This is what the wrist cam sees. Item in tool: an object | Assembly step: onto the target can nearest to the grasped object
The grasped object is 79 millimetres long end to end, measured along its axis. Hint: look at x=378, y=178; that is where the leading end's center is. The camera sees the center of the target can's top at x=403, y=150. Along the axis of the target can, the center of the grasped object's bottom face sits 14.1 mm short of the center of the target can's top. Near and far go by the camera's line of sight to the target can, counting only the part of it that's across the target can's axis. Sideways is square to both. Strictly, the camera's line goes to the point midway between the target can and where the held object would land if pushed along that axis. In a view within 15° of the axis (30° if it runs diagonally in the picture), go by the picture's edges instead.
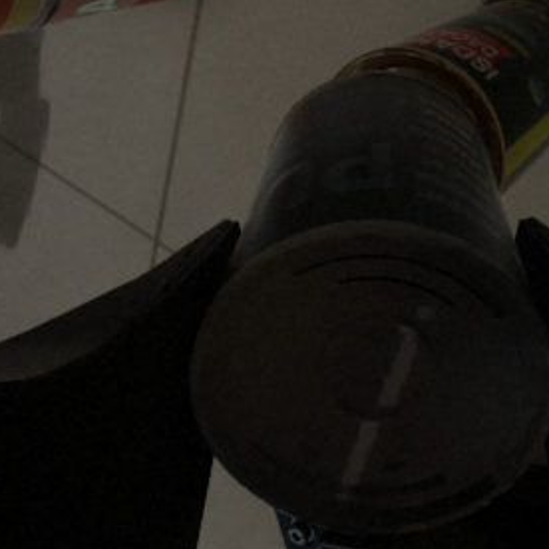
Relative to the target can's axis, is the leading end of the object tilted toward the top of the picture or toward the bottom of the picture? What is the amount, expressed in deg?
18° up
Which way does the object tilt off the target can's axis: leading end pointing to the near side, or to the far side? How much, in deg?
22° to the far side
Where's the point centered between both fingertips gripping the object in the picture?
x=376, y=211
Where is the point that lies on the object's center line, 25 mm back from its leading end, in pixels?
x=377, y=225
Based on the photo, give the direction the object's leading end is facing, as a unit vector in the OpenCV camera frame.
[0.02, -0.35, 0.94]
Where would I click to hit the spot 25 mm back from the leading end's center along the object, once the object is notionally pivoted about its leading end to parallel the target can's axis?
x=322, y=217
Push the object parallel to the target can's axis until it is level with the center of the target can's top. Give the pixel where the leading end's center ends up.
x=405, y=159
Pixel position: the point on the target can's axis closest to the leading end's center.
x=376, y=168
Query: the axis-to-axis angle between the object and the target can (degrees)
28
